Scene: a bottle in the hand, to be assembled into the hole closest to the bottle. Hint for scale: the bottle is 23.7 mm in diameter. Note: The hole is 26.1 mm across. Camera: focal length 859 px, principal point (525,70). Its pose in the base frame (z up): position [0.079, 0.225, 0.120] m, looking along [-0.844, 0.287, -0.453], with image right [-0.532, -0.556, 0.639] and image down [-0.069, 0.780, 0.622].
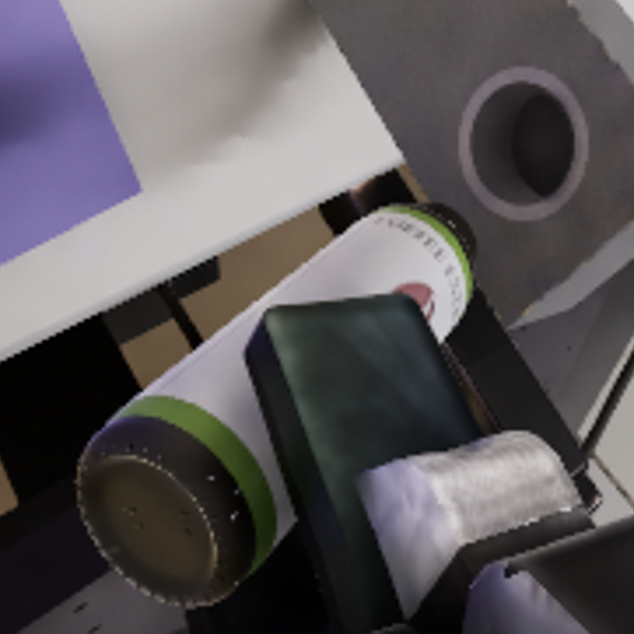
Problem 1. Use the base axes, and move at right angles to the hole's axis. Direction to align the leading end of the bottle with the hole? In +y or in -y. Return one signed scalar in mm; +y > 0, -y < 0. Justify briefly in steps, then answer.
Move down in the image ≈ -17.8 mm, along [0.00, 0.69, 0.73]
Move away from the camera ≈ -1.3 mm, along [0.00, 0.73, -0.69]
y: -17.8 × 0.69 + -1.3 × 0.73 = -13.2 mm
So: -13.2

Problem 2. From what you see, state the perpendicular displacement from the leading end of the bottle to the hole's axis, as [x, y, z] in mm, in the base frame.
[0.0, -13.2, -12.1]

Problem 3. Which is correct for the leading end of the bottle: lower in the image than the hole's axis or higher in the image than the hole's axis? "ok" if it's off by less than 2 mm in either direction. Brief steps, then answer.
Leading end at (436,242), hole at (520,143)
Gap along the axis ≈ 28.9 mm
Pushed straight in, it lands at (522,229)
Its miss has a component of 85.4 px down in the image
Scale that way ≈ 4.79 px/mm
Offset = 85.4 / 4.79 = 17.8 mm
So: Lower

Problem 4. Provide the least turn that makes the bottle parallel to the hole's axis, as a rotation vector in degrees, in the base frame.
[0, 20, -8]

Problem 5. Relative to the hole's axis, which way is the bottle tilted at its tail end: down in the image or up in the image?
Down

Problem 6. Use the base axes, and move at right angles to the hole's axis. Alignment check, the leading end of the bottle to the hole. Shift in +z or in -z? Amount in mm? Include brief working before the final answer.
Move down in the image ≈ -17.8 mm, along [0.00, 0.69, 0.73]
Move away from the camera ≈ -1.3 mm, along [0.00, 0.73, -0.69]
z: -17.8 × 0.73 + -1.3 × -0.69 = -12.1 mm
So: 12.1 mm -z

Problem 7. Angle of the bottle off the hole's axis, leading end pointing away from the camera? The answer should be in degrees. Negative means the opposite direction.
+9

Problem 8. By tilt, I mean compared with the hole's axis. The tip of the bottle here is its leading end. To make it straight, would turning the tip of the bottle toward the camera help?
Yes
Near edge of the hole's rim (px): (574,137)
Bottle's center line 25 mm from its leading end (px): (365,313)
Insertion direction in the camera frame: [0.53, 0.07, 0.84]
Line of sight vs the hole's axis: 32°
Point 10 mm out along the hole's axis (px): (493,143)
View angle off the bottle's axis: 37°
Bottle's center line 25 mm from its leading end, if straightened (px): (338,259)
